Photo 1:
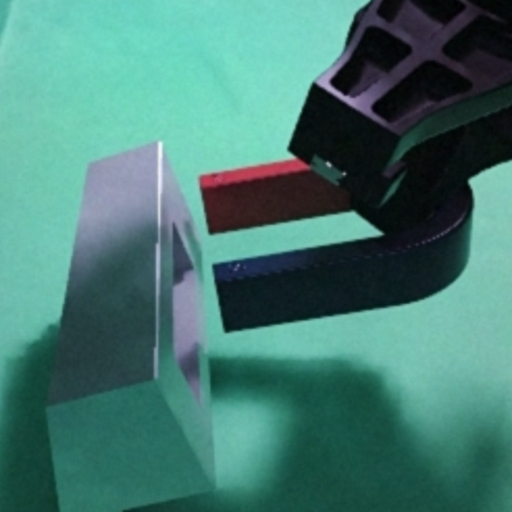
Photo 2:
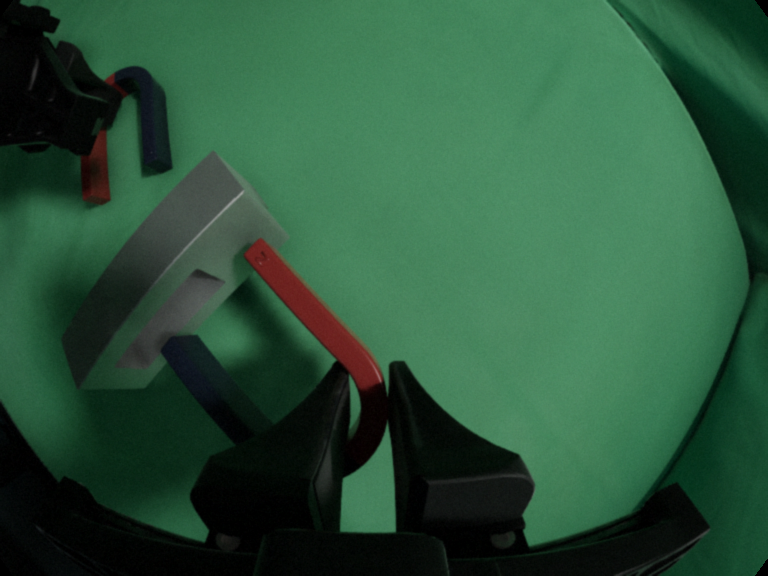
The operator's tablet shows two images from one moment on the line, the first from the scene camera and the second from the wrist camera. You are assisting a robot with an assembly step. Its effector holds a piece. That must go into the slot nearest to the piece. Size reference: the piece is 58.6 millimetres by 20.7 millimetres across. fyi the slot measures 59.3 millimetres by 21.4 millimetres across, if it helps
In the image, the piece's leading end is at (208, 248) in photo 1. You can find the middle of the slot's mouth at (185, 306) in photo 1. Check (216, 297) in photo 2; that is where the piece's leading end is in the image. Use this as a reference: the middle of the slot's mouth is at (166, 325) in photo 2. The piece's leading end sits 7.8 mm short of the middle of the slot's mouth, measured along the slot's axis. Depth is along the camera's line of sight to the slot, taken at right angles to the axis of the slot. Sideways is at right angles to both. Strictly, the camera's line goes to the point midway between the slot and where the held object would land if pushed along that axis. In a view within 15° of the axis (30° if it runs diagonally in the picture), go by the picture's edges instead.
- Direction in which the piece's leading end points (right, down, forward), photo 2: [-0.70, -0.71, 0.05]
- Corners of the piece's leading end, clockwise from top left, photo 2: (259, 236), (276, 249), (185, 346), (157, 350)

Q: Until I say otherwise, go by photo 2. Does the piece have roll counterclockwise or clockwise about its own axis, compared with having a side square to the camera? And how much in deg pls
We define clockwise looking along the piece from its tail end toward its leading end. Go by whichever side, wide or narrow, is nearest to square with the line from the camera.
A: 18 deg counterclockwise

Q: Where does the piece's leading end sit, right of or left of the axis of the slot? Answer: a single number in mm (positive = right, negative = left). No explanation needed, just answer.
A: 23.2

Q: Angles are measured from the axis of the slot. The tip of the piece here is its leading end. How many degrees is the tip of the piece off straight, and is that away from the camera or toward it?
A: 8°, toward the camera

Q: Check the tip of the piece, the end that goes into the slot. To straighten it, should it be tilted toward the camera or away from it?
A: Away from it
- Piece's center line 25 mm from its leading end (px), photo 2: (257, 347)
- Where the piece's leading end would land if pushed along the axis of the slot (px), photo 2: (206, 283)
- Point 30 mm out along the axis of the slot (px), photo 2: (201, 386)
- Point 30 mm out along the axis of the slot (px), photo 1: (286, 278)
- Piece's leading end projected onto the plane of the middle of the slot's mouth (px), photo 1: (185, 255)

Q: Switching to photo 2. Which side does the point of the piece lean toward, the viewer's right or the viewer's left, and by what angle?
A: The viewer's left, 6°

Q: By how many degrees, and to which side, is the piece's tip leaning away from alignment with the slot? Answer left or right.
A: 6 degrees, left
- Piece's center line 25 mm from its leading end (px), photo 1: (287, 235)

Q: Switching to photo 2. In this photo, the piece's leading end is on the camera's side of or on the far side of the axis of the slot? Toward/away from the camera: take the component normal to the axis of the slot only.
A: Camera's side

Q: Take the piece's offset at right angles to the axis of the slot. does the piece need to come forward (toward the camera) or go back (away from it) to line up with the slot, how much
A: back, 10.7 mm

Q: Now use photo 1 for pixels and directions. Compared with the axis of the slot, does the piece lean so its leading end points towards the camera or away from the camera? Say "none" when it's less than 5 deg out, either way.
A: Towards

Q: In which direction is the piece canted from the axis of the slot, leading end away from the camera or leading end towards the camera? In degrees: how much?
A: 8 deg towards

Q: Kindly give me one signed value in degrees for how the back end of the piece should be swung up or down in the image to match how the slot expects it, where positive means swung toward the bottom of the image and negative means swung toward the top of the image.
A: -6°

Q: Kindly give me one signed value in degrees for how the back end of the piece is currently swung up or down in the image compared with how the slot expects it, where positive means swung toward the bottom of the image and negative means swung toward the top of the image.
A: +6°

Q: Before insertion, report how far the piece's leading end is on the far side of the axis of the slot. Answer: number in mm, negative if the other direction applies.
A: 20.8

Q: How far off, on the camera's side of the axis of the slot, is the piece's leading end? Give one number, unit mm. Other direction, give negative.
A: -20.8

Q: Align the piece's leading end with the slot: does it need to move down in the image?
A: Yes

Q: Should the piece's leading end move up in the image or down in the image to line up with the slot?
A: Down
